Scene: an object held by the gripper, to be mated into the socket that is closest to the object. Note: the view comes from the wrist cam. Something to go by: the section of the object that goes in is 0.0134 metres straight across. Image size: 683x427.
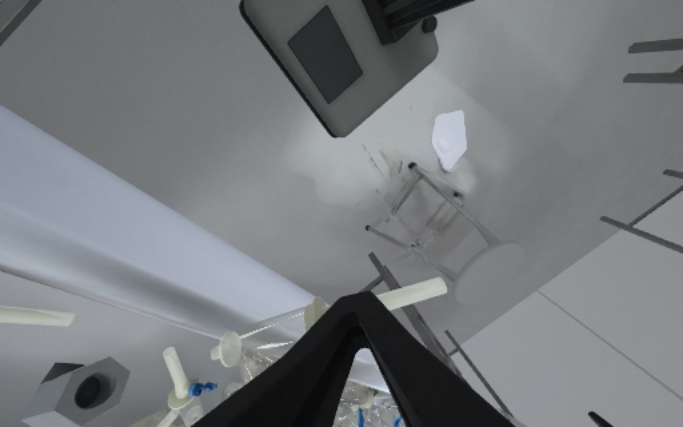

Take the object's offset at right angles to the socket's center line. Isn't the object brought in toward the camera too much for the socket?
No
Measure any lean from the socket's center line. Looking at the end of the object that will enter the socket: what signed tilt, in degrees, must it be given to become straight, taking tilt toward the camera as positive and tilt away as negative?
-14°
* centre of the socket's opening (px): (97, 389)
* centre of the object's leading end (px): (214, 353)
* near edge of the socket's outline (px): (74, 395)
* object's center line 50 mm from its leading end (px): (327, 319)
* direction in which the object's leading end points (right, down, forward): [-0.94, 0.32, 0.08]
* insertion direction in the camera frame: [-0.87, 0.40, 0.30]
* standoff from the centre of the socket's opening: 75.4 mm
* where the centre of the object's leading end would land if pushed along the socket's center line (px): (113, 383)
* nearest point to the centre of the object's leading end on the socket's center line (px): (199, 358)
